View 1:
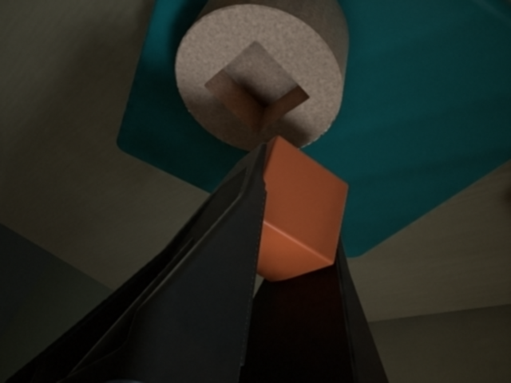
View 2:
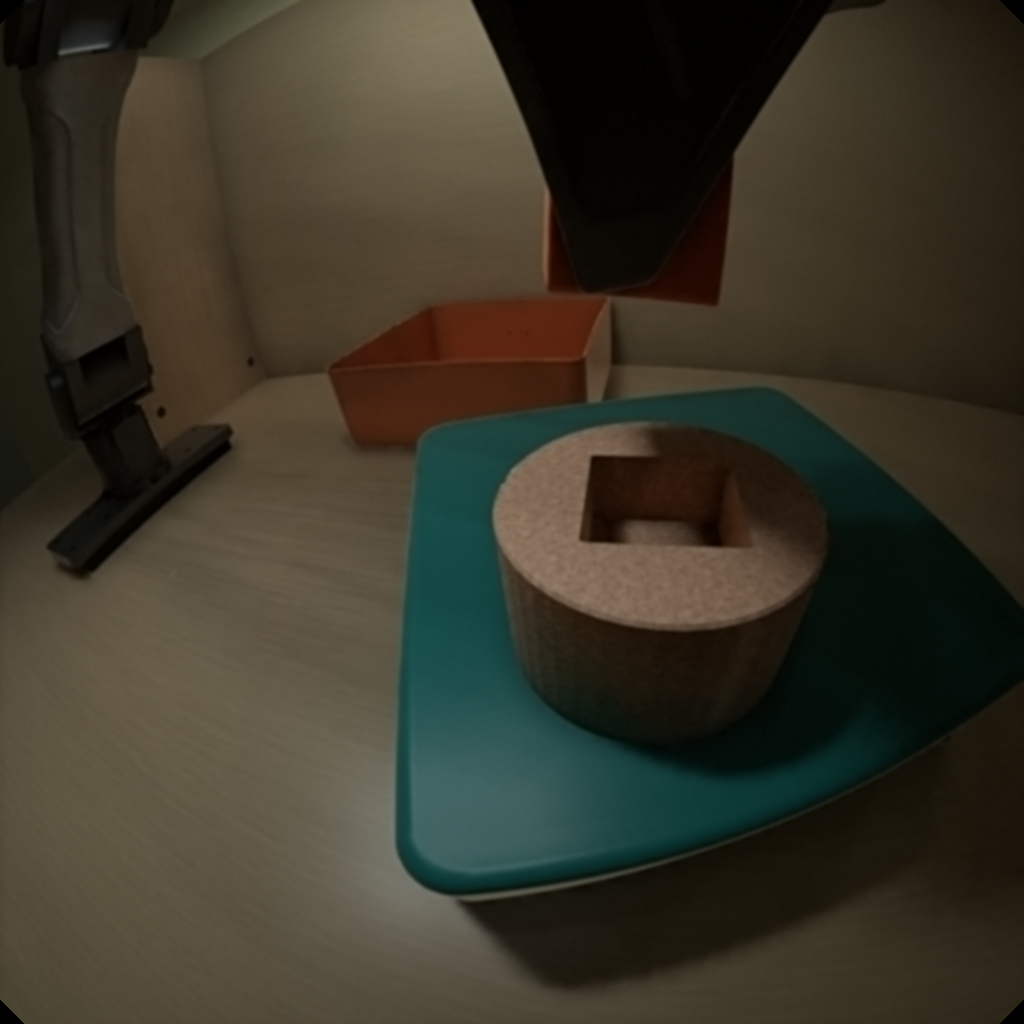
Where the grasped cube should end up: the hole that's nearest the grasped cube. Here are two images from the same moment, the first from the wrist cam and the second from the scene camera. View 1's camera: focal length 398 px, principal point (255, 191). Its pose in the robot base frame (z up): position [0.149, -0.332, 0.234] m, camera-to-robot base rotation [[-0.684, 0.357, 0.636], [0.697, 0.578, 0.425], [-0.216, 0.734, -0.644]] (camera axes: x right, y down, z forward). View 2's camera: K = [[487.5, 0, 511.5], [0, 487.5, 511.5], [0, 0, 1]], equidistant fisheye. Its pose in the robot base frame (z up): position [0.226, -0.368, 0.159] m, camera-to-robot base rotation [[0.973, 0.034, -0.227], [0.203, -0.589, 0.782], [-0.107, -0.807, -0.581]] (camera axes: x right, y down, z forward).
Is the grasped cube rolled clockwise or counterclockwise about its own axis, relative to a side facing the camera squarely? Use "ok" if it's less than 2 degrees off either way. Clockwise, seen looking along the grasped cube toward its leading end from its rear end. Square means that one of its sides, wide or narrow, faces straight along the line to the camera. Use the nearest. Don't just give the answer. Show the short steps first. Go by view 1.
Across its leading end, its midline runs from (251, 154) to (319, 200)
Square to the camera, that would run from (245, 165) to (328, 190)
So it's rolled about 27° clockwise
=> Clockwise
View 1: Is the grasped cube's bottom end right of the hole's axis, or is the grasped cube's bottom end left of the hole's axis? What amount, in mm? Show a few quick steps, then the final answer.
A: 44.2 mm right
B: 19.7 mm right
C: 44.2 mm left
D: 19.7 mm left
Leading end at (286, 178), hole at (255, 91)
Gap along the axis ≈ 36.5 mm
Pushed straight in, it lands at (301, 112)
Its miss has a component of 50.3 px right
Scale that way ≈ 2.55 px/mm
Offset = 50.3 / 2.55 = 19.7 mm
=> B
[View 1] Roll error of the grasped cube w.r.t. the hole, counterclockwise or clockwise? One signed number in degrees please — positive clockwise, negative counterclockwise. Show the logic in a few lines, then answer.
Across its leading end, its midline runs from (251, 154) to (319, 200)
Matched to the hole, that would run from (256, 151) to (314, 202)
So it's rolled about 9° counterclockwise
=> -9
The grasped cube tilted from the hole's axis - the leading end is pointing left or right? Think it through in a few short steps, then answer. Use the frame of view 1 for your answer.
Leading end at (286, 178)
20 mm back along its center line: (271, 227)
If it were straight, that would be at (275, 224)
The difference has a component of 2.9 px left
At about 3.26 px/mm, that's 2.9 / 3.26 = 0.9 mm
Its rear end leans asin(0.9 / 20) = 3° that way, so its leading end points right
=> Right
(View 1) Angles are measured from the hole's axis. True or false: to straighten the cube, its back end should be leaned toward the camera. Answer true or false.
true
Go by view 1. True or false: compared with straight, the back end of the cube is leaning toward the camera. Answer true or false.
false
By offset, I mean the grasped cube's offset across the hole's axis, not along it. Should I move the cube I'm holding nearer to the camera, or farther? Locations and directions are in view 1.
I should move it nearer.
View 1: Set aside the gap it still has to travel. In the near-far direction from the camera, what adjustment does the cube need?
Move it nearer the camera.
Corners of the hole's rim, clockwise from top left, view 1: (203, 85), (255, 39), (310, 97), (255, 133)
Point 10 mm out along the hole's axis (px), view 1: (250, 106)
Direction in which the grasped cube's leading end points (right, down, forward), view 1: [0.28, -0.78, 0.56]
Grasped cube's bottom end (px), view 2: (621, 285)
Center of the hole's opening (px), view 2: (663, 495)
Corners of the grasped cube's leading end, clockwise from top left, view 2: (542, 271), (675, 281), (719, 309), (546, 294)
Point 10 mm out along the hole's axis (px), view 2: (667, 449)
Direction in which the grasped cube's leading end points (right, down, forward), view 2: [-0.01, 0.81, 0.59]
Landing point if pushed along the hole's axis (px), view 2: (623, 448)
